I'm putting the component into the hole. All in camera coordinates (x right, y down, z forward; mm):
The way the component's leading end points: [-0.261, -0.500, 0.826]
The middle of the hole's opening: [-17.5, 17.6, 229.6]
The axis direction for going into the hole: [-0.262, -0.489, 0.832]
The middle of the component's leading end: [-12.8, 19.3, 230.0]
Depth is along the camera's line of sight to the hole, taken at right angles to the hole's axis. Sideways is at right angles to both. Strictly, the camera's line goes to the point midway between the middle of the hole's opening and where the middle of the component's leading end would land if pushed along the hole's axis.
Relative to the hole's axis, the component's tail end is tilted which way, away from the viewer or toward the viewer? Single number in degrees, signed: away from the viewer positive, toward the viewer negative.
1

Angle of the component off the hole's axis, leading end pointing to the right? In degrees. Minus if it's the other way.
0

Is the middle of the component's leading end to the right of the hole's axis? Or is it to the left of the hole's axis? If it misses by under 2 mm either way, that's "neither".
right

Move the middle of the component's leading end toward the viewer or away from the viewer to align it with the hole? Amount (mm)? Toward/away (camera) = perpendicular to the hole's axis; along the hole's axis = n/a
2.7 mm toward
